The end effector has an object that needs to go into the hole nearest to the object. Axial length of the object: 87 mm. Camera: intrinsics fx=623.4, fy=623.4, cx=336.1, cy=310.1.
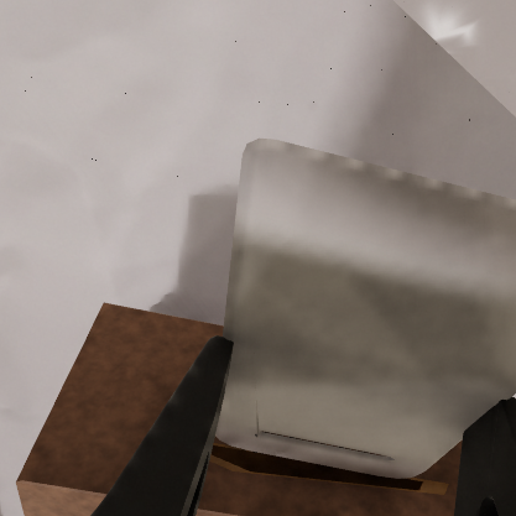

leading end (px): (313, 463)
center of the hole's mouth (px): (317, 473)
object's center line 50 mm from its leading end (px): (375, 362)
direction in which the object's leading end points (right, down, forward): [-0.21, 0.49, 0.84]
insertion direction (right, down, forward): [-0.21, 0.70, 0.68]
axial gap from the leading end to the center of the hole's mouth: 0.3 cm
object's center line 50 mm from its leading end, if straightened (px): (374, 290)
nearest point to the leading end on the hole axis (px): (320, 466)
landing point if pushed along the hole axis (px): (311, 469)
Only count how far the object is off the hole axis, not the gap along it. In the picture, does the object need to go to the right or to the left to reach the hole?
It needs to go to the right.
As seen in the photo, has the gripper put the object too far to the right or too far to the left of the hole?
It has put it too far to the left.
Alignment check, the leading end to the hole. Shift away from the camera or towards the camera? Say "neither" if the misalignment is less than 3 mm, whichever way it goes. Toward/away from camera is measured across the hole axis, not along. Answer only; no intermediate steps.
neither
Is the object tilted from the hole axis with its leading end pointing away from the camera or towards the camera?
away
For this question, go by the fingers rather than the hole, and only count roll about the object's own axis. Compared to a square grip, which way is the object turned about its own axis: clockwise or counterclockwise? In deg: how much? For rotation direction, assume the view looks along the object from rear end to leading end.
clockwise, 1 deg
